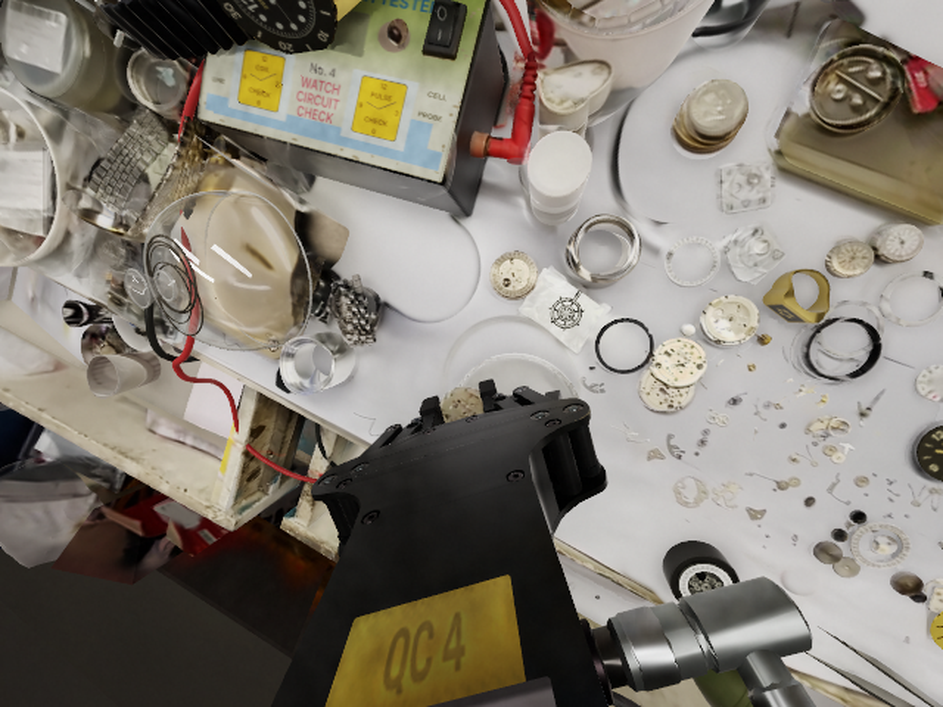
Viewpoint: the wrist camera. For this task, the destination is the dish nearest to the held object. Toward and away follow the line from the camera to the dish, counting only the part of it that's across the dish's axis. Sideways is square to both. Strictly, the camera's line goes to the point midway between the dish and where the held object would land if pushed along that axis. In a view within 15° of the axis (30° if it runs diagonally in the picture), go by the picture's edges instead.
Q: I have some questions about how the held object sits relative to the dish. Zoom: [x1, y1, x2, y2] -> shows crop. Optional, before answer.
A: [300, 230, 680, 610]
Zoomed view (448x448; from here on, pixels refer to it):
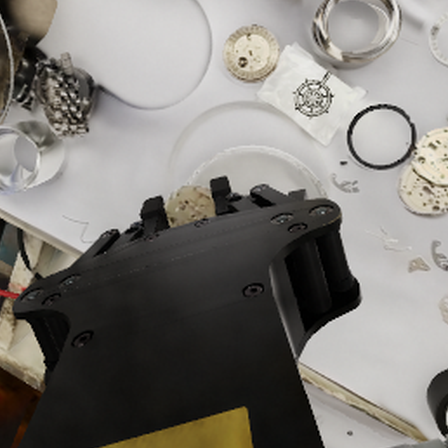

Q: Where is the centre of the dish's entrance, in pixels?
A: x=251, y=227

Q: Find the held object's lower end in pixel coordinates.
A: x=193, y=215

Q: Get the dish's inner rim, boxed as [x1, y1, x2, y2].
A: [177, 151, 330, 299]

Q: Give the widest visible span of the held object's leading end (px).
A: 63 px

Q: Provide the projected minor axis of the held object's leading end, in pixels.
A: 59 px

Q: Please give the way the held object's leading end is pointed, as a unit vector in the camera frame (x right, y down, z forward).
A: [0.23, -0.02, 0.97]

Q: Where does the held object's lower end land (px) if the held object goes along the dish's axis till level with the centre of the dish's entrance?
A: x=205, y=201

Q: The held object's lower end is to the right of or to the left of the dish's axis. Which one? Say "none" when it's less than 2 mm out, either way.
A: left

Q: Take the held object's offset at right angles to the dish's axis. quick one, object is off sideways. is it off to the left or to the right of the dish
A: to the left

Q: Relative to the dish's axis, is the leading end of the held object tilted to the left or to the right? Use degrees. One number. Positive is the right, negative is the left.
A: 4

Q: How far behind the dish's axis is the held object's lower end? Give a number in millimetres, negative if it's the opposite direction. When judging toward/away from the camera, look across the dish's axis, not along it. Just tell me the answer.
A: -0.5
